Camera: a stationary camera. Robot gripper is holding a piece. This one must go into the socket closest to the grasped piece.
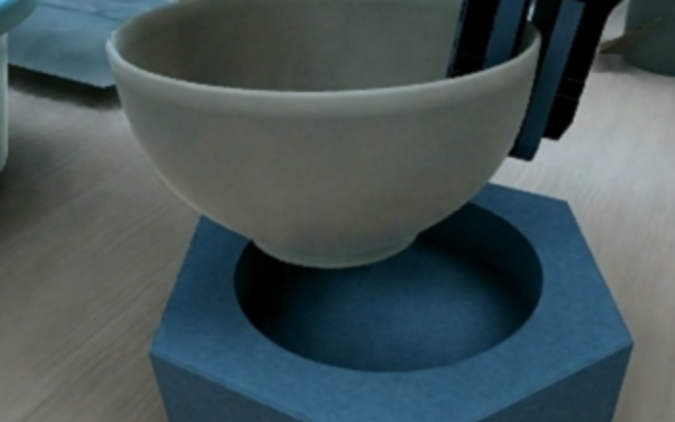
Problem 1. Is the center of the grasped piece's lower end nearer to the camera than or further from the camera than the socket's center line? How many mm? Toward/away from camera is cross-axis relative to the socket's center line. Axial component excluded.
further, 14 mm
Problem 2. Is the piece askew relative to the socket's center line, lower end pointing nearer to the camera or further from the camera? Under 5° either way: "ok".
ok
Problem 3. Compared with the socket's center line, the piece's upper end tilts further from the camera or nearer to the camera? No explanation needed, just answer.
further
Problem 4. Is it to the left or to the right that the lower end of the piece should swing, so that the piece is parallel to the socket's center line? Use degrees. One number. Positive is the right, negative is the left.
1
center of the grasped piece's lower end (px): [335, 221]
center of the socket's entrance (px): [388, 263]
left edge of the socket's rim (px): [235, 269]
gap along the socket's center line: 5 mm
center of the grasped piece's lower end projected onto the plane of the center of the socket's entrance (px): [336, 236]
